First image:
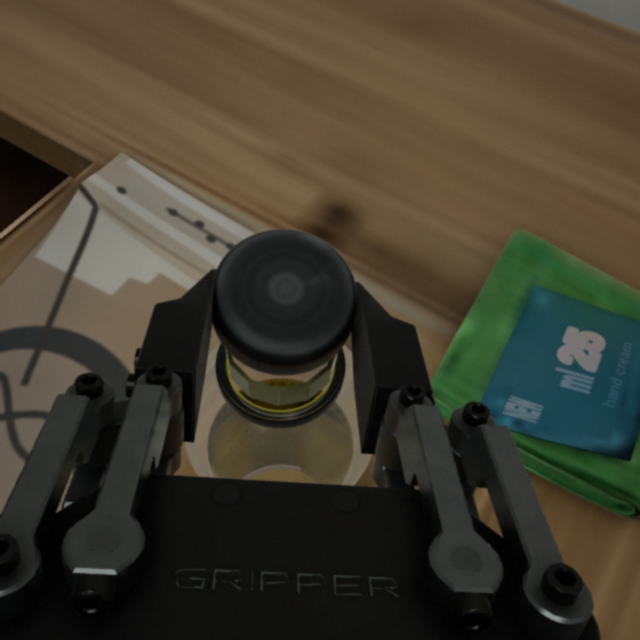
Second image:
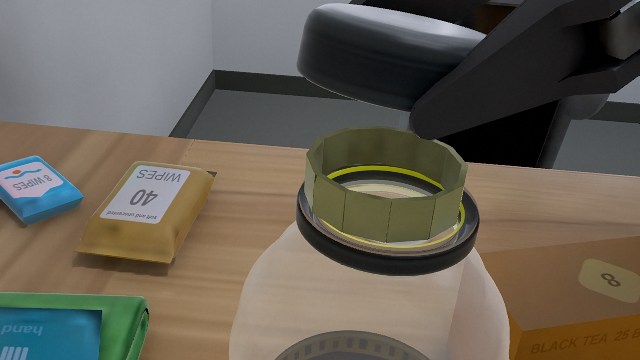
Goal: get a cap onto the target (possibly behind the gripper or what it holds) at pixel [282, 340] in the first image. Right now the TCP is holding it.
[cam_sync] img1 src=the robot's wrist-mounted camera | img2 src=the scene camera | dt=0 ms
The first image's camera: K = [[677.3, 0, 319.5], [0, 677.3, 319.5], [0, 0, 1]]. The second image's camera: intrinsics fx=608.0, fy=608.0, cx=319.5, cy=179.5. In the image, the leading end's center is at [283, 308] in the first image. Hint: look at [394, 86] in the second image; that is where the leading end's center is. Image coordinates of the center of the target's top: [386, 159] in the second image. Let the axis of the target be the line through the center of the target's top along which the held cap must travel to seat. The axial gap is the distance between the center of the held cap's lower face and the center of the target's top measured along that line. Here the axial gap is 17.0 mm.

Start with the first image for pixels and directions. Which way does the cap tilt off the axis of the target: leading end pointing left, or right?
Left
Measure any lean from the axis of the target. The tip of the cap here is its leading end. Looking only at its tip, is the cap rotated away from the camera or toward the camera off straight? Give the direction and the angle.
Away from the camera, 10°
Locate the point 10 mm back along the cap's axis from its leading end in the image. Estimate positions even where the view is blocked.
[285, 293]
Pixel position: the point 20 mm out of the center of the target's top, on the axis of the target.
[282, 303]
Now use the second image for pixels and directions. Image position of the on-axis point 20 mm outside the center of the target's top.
[398, 72]
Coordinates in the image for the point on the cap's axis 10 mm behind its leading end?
[405, 37]
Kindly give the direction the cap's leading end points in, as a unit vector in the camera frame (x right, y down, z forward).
[-0.18, 0.91, 0.36]
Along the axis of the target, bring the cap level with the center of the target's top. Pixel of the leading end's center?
[385, 159]
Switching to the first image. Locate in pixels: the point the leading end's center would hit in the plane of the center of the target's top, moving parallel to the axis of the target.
[282, 338]
